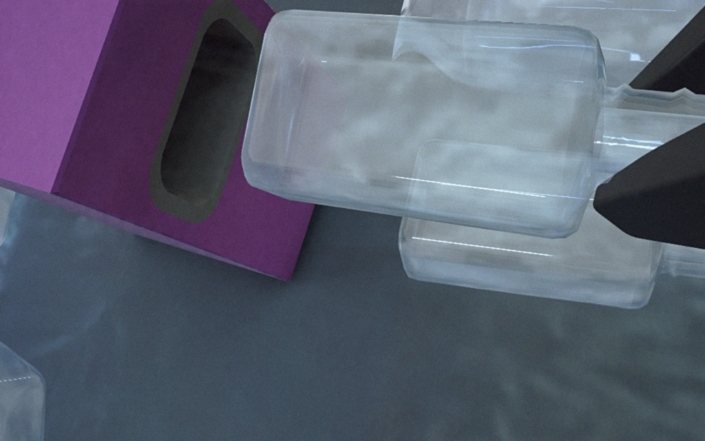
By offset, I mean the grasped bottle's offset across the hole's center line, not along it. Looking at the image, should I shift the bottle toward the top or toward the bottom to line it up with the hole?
Shift it toward the bottom of the image.
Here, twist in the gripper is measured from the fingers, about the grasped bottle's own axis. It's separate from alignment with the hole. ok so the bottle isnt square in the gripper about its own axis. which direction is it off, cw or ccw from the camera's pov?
ccw
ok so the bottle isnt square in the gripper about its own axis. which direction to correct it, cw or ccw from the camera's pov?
cw
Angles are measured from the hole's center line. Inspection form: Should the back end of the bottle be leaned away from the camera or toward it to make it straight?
The back end should be leaned 2.0° away from the camera.
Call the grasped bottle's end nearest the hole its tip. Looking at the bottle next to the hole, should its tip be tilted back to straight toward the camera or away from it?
Its tip should be tilted back toward the camera.
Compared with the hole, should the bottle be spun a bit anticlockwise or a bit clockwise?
clockwise
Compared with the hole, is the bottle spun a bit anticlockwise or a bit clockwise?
anticlockwise
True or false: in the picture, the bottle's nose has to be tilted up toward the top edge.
True
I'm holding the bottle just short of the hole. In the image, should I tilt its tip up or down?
Up
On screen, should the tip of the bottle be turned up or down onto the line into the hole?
up
